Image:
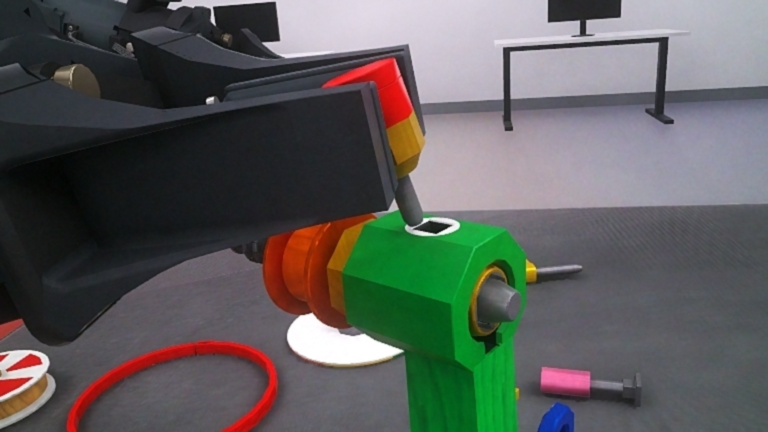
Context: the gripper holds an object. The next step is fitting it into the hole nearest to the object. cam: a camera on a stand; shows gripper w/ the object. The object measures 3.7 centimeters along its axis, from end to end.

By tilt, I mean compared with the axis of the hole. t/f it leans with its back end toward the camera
true
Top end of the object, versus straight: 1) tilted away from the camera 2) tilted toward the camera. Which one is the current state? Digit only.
2
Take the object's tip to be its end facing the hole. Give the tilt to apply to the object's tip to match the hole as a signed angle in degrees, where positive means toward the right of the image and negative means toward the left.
-17°
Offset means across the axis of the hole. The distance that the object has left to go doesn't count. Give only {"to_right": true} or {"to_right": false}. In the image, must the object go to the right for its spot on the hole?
{"to_right": true}
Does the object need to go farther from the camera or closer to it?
Farther from the camera, by 2.2 mm.
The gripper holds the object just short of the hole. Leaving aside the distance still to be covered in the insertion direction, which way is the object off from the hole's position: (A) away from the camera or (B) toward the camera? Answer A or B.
B
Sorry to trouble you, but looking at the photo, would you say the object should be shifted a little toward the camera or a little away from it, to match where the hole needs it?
away
